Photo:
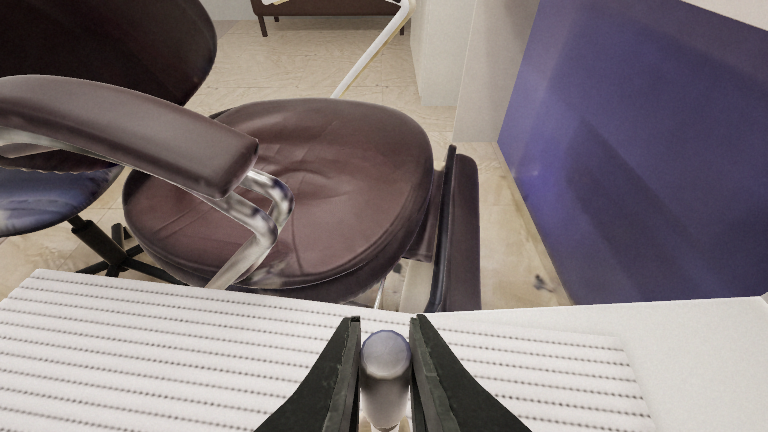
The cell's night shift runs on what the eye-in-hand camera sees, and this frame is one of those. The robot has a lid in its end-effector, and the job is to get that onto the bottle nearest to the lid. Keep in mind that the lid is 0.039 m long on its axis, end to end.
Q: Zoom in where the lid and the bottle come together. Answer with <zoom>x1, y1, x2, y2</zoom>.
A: <zoom>320, 312, 440, 432</zoom>
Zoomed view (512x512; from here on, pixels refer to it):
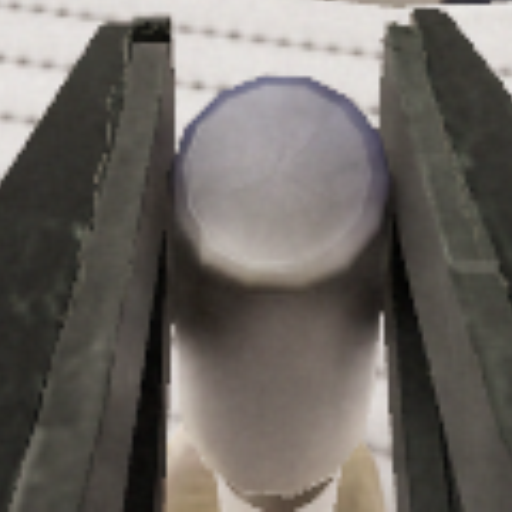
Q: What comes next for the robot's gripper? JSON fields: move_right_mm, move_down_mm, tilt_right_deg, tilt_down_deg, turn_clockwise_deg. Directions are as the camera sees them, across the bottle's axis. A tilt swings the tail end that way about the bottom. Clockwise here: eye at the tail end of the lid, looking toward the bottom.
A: {"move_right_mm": 0.2, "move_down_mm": 0.2, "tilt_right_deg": -1, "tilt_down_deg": 4, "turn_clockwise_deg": 0}
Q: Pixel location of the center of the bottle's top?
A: (277, 431)
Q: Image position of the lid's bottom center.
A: (275, 388)
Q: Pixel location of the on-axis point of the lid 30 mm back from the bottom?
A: (279, 229)
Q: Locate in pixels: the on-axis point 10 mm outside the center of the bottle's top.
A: (277, 403)
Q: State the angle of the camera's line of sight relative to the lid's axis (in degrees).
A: 17.3 deg
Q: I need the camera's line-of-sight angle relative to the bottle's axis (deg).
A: 11.5 deg
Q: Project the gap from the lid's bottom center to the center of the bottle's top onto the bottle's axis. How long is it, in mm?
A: Can't tell exactly from nearly end-on: roughly 5 to 19 mm. A look from the side would settle it.
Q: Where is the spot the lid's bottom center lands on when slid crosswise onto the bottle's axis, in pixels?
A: (277, 390)
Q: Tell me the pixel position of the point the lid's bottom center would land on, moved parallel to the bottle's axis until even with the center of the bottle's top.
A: (275, 429)
